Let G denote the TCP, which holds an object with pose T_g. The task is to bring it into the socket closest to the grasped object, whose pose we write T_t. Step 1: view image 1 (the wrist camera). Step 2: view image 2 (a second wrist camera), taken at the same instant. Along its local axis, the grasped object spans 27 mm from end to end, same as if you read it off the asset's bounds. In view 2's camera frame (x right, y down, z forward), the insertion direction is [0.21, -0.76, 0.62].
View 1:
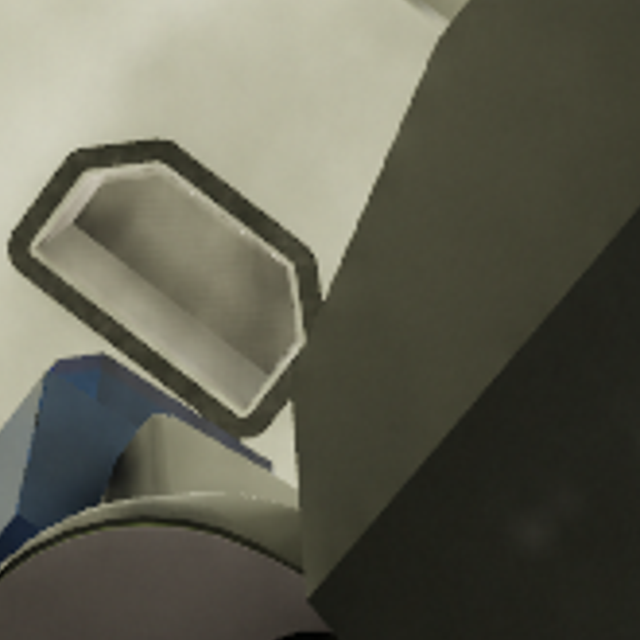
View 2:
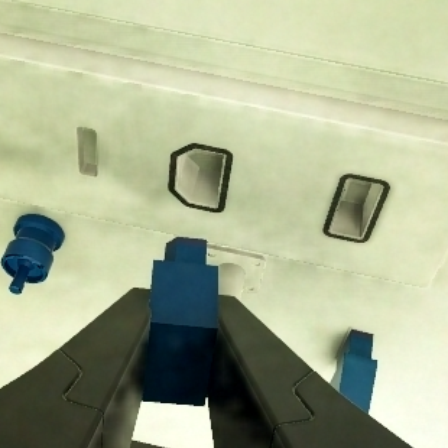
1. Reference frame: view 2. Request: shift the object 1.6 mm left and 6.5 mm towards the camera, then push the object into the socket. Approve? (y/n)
No. That move goes the wrong way. Tilt the object's back end 8° left and 15° away from the camera, pivoting on its leading end. Move the object 1.6 mm left and 6.5 mm away from the camera. Then slide it straight in.
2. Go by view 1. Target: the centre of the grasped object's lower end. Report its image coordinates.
(152, 453)
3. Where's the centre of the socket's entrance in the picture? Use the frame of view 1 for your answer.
(180, 276)
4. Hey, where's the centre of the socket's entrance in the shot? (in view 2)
(199, 178)
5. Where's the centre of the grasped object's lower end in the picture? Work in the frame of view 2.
(182, 268)
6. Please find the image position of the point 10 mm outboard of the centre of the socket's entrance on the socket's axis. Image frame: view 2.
(190, 210)
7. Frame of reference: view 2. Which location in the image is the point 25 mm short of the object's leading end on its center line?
(178, 360)
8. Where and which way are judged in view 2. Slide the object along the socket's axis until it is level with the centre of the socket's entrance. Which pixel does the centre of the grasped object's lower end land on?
(210, 162)
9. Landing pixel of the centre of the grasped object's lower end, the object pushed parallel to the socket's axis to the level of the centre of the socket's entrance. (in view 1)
(233, 355)
